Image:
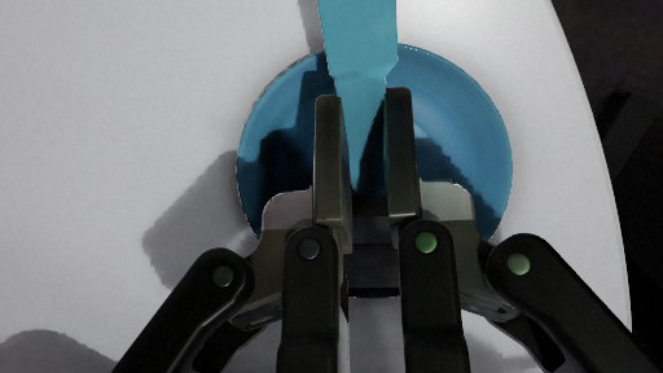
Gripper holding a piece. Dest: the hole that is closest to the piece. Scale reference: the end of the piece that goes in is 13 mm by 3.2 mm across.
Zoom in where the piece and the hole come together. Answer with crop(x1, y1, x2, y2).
crop(310, 90, 500, 280)
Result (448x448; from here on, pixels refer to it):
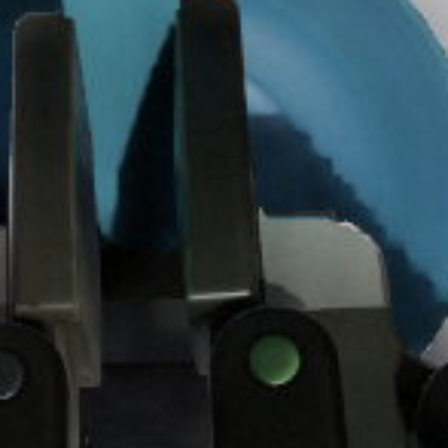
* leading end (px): (150,245)
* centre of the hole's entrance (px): (151,272)
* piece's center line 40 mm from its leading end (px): (127,54)
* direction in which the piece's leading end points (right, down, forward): [0.13, 0.55, 0.82]
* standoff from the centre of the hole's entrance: 1.9 mm
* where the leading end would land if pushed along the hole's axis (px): (151,254)
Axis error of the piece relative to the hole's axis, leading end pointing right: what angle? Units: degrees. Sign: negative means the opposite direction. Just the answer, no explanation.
0
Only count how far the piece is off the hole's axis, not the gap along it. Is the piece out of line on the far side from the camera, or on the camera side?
On the far side from the camera, 3.2 mm.
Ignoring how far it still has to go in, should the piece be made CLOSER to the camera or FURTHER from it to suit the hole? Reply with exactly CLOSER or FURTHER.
CLOSER
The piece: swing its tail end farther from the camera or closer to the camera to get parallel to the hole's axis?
farther
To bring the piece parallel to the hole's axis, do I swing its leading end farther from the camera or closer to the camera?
closer
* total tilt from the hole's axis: 4°
